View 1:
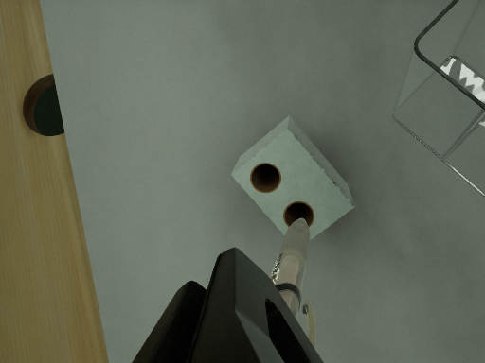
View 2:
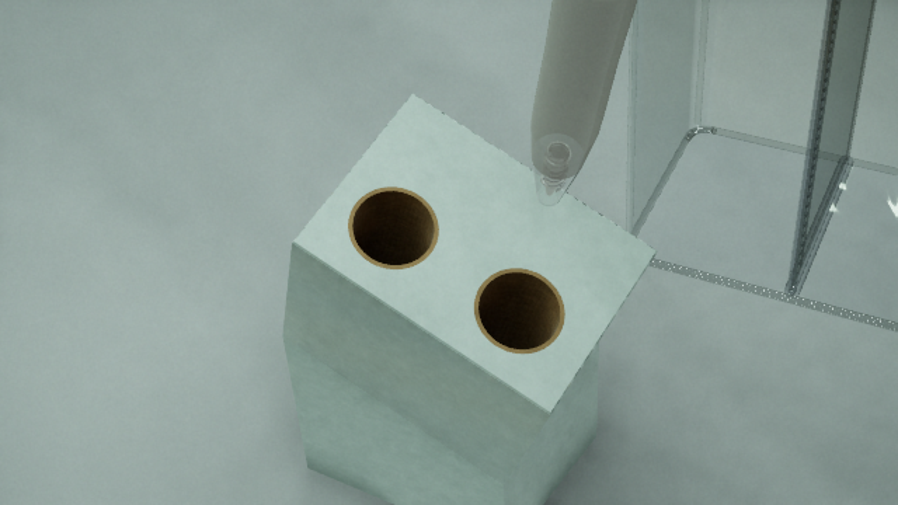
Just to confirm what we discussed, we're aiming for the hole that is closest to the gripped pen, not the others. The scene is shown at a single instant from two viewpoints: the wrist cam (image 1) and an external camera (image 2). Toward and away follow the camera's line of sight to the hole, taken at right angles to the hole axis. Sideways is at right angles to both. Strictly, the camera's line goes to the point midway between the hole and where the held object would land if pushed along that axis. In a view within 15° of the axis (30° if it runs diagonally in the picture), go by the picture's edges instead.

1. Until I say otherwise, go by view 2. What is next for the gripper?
Swing the gripped pen's back end 6 degrees to the right, pivoting on its leading end. Move the gripped pen 4 mm to the right and 6 mm toward the viewer. Then slide it straight in.

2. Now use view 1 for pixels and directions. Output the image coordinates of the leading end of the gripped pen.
[301, 221]

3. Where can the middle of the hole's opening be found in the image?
[298, 216]

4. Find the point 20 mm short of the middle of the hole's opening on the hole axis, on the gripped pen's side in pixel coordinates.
[298, 229]

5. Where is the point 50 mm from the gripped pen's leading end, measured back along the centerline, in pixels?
[292, 256]

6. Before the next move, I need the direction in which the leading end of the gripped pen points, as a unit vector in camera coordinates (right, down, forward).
[0.17, -0.18, 0.97]

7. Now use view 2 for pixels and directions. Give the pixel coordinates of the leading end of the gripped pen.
[548, 197]

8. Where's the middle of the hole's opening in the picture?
[519, 310]

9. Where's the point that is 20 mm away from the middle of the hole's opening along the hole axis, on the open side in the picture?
[543, 263]

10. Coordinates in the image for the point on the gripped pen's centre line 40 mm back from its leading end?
[584, 43]

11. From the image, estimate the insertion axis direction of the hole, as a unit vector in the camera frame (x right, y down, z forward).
[-0.14, 0.41, 0.90]

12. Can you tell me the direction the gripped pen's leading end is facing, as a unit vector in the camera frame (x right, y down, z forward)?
[-0.05, 0.46, 0.89]

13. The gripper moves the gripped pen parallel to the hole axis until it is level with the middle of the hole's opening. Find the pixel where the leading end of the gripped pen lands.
[513, 272]

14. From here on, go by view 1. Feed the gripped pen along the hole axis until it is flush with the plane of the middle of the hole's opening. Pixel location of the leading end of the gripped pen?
[301, 203]
